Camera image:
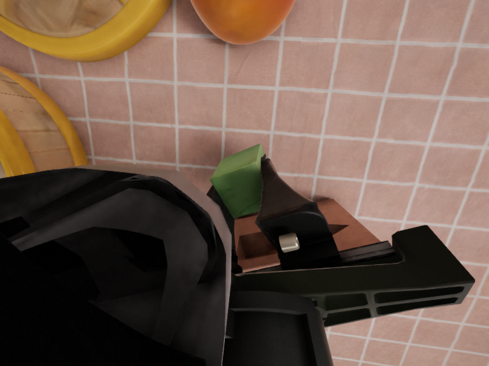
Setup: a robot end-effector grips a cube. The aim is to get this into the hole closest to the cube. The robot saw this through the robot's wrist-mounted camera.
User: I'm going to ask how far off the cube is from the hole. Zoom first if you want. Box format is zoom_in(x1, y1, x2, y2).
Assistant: zoom_in(200, 130, 370, 300)
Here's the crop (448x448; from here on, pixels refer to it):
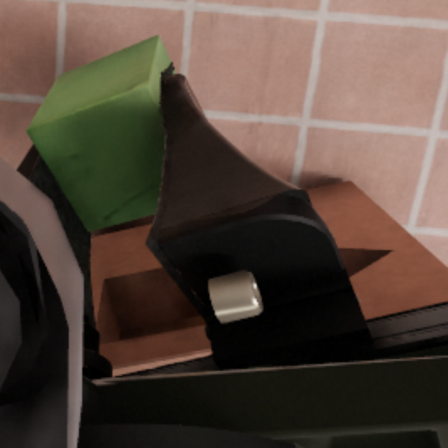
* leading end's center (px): (149, 180)
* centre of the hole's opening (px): (154, 297)
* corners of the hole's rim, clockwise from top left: (104, 279), (207, 257), (219, 322), (90, 346)
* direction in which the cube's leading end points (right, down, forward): [0.44, 0.80, 0.41]
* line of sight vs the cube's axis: 60 degrees
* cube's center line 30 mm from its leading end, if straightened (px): (122, 81)
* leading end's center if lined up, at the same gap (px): (123, 190)
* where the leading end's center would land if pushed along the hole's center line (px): (178, 287)
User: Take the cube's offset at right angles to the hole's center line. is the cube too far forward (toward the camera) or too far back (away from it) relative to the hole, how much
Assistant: too far back, 2.2 mm
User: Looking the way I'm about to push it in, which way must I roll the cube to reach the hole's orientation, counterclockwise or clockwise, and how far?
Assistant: Counterclockwise, 11°.
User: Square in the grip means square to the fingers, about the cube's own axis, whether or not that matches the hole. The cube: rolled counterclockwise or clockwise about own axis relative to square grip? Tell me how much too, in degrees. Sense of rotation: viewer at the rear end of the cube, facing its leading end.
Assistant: clockwise, 4 degrees
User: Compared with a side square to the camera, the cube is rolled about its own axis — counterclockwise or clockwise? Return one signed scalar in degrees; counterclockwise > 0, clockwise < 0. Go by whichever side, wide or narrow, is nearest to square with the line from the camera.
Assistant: -22
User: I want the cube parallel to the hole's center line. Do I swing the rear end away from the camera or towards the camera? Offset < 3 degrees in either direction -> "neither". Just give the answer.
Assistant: away
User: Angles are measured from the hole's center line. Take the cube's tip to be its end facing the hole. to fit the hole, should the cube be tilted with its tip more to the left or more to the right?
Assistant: left
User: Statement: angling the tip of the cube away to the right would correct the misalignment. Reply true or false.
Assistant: false
